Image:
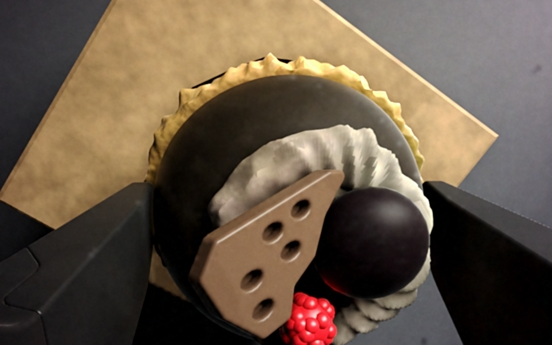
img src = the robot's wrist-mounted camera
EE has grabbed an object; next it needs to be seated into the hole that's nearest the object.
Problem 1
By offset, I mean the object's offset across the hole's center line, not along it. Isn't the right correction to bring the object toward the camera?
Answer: No

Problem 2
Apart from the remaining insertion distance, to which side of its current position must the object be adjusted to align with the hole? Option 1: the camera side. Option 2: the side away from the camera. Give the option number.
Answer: 2

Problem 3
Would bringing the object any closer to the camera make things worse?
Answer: Yes

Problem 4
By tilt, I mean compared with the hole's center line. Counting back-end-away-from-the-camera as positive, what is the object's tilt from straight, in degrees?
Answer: 4 degrees

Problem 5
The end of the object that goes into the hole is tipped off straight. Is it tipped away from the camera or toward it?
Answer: toward

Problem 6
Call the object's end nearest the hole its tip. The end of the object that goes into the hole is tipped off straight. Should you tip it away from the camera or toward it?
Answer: away
